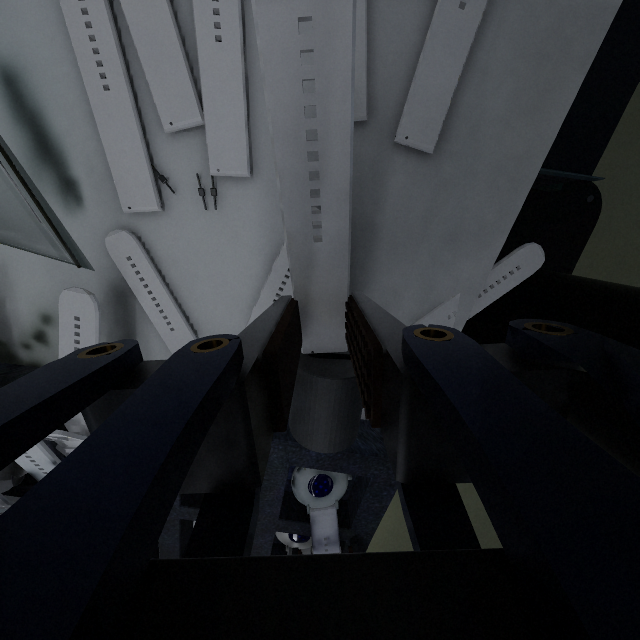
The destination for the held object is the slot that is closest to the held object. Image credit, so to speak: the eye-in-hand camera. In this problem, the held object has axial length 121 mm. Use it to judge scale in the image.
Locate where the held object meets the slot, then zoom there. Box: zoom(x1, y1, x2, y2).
zoom(170, 120, 450, 400)
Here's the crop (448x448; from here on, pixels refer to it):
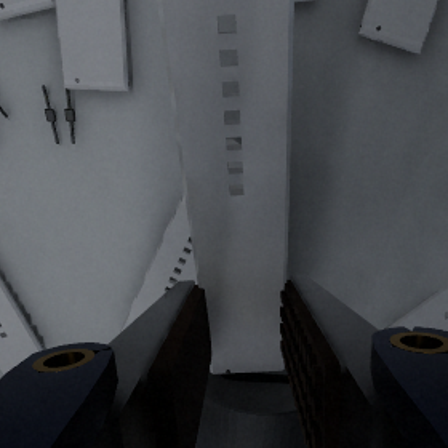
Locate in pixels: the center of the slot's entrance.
(258, 377)
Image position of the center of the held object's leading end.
(247, 369)
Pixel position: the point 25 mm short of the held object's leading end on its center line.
(243, 303)
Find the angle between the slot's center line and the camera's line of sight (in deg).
61°
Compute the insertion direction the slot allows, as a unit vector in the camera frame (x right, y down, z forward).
[-0.08, 0.93, 0.35]
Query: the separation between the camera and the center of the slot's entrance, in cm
11.8 cm
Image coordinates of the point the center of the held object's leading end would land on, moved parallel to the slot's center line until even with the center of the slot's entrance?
(246, 378)
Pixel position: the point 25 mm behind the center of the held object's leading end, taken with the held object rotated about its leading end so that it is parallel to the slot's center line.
(255, 288)
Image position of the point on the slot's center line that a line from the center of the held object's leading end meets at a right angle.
(259, 369)
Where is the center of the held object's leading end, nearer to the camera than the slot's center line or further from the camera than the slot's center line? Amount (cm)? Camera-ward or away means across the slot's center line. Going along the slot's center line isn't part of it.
Nearer, 0.12 cm
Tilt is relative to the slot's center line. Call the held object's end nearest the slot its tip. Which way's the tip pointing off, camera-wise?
Away from the camera.
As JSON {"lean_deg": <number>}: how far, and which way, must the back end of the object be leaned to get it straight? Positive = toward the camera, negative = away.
{"lean_deg": -20}
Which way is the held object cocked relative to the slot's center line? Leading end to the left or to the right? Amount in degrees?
Right, 6°
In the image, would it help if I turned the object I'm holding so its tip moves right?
No
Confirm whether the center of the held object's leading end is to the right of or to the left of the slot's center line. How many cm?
Left, 0.36 cm
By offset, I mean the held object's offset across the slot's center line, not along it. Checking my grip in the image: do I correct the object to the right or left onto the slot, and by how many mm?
Right, 3.6 mm
